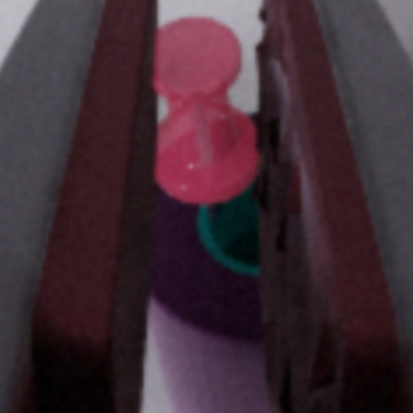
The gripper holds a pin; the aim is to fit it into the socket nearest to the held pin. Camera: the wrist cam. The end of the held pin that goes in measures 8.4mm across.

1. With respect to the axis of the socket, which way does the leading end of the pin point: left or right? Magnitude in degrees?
1.1° right
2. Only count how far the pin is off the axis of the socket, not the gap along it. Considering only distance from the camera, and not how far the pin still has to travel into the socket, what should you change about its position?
Move it farther from the camera
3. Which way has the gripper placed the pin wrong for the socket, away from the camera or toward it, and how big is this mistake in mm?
Toward the camera, 1 mm.
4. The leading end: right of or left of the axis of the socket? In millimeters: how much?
4 mm left
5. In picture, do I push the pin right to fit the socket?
Yes
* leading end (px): [215, 224]
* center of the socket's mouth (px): [261, 219]
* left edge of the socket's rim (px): [207, 222]
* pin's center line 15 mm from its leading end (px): [201, 124]
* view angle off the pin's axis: 30.7°
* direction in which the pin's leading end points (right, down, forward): [0.08, 0.67, 0.73]
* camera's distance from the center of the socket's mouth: 9.0 cm
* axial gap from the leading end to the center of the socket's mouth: 1 mm
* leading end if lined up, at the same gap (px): [261, 211]
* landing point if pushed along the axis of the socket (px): [216, 232]
